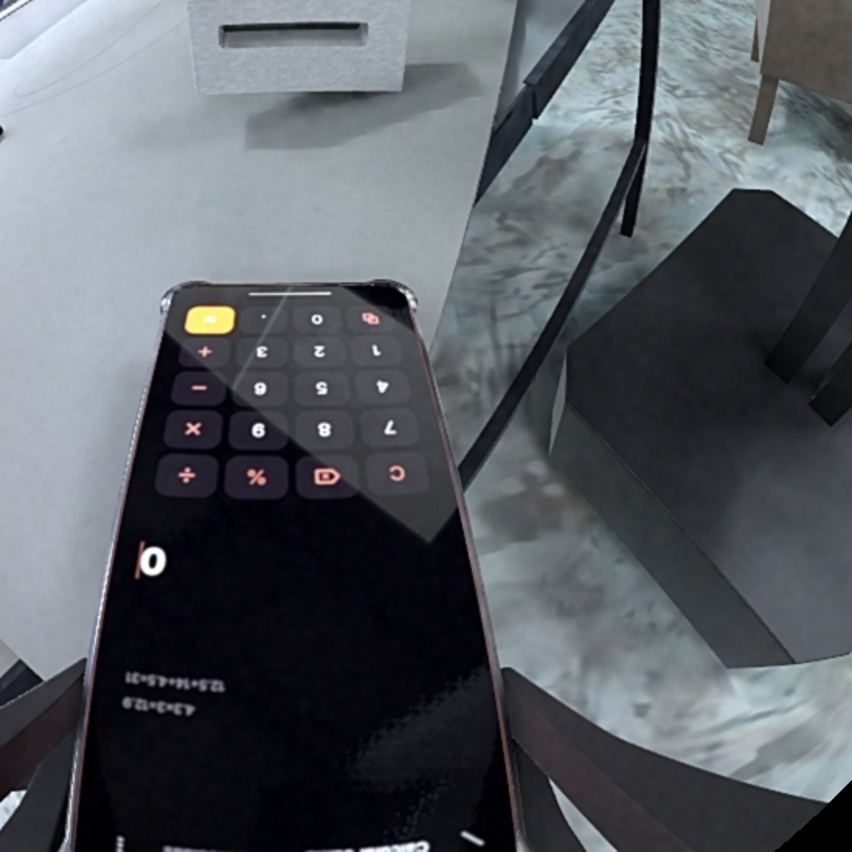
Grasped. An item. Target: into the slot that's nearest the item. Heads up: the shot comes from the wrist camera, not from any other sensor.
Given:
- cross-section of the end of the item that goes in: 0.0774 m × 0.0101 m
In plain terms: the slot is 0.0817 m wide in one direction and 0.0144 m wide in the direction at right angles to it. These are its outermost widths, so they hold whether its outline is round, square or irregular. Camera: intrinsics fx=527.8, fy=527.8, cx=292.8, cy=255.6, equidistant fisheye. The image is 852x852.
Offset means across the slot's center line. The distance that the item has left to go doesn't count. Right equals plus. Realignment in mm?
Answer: 11.2 mm

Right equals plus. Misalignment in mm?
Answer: -11.2 mm

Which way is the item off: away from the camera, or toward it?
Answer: away

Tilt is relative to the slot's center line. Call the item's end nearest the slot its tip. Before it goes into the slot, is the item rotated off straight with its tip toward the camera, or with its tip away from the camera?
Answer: It's rotated with its tip away from the camera.
